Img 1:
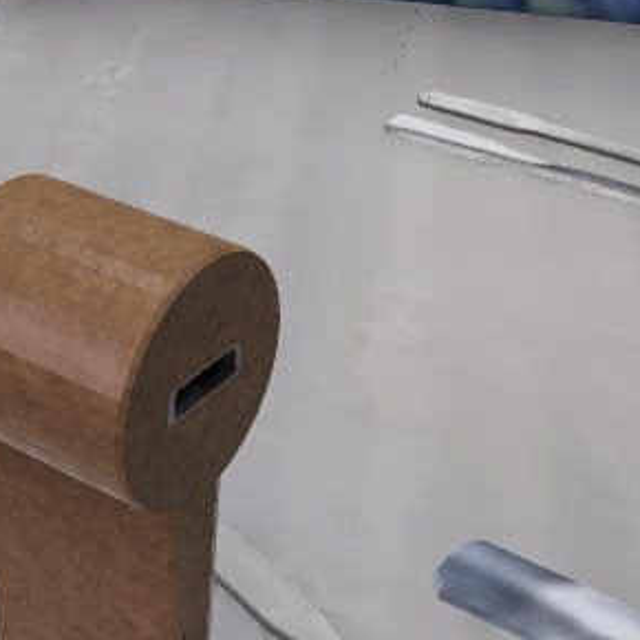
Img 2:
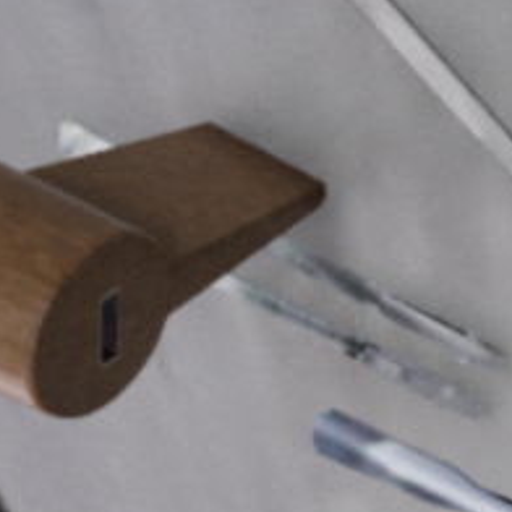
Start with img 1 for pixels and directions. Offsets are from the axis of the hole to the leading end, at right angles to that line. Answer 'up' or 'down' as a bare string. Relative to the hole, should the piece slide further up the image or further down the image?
up
